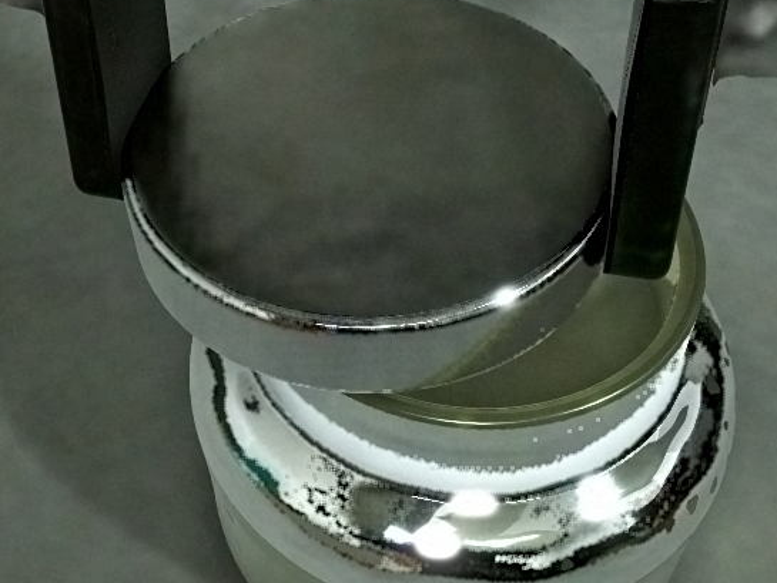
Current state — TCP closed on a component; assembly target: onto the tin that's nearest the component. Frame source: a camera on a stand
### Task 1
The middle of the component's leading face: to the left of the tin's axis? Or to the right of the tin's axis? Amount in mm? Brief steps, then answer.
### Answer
Leading end at (366, 197), tin at (464, 227)
Gap along the axis ≈ 1.3 mm
Pushed straight on, it lands at (366, 204)
Its miss has a component of 98.7 px to the left
Scale that way ≈ 7.52 px/mm
Offset = 98.7 / 7.52 = 13.1 mm
Final answer: 13.1 mm left
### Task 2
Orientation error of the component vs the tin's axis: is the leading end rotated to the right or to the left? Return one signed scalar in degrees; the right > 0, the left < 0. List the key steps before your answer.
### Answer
Leading end at (366, 197)
10 mm back along its center line: (364, 143)
If it were straight, that would be at (366, 143)
The difference has a component of 1.8 px to the left
At about 7.76 px/mm, that's 1.8 / 7.76 = 0.2 mm
Its top leans asin(0.2 / 10) = 1° that way, so its leading end points to the right
Final answer: 1
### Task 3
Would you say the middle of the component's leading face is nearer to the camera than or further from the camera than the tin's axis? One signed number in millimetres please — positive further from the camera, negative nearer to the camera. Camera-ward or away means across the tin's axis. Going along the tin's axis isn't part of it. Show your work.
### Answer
Leading end at (366, 197), tin at (464, 227)
Gap along the axis ≈ 1.3 mm
Pushed straight on, it lands at (366, 204)
Its miss has a component of 18.1 px further from the camera
Scale that way ≈ 5.4 px/mm
Offset = 18.1 / 5.4 = 3.4 mm
Final answer: 3.4
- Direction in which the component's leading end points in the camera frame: [0.10, 0.71, 0.70]
